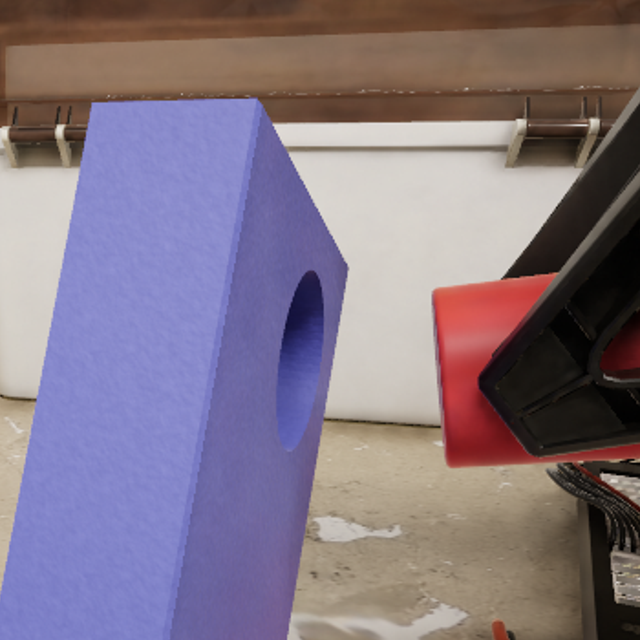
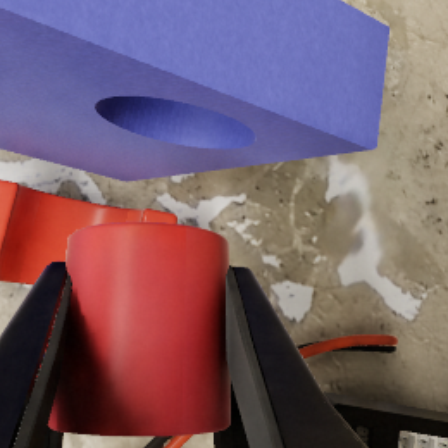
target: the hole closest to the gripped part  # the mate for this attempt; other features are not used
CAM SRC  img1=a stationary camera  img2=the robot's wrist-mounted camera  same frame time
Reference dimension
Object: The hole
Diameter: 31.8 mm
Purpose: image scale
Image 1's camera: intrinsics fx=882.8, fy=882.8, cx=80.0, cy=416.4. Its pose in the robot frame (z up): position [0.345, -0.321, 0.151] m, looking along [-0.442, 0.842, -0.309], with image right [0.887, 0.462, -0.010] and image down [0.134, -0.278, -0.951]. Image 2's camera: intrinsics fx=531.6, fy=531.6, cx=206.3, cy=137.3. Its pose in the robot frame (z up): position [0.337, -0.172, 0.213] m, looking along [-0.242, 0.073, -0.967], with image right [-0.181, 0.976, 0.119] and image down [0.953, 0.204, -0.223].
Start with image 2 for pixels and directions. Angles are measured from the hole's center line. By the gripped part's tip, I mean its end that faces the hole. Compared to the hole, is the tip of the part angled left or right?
Left.
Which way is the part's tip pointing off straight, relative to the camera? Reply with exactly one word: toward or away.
away
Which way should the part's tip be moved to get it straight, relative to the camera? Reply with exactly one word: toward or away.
toward
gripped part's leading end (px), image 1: x=438, y=378
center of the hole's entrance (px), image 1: x=301, y=361
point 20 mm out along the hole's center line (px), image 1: x=423, y=374
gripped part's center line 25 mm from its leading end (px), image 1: x=614, y=363
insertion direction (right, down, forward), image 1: [-0.89, -0.13, 0.44]
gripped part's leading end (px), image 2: x=149, y=240
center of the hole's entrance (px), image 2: x=175, y=125
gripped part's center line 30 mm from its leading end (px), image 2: x=140, y=423
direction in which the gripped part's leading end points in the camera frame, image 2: [0.01, -0.92, 0.39]
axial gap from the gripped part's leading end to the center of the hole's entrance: 22.5 mm
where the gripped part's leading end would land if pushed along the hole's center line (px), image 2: x=173, y=125
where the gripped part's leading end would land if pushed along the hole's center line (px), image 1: x=301, y=363
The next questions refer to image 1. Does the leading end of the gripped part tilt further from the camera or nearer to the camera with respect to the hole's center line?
nearer
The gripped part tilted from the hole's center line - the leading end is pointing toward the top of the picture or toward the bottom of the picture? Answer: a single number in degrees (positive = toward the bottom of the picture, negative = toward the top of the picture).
11.9
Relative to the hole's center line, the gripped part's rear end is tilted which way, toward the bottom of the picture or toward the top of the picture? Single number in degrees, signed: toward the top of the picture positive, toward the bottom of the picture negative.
11.9
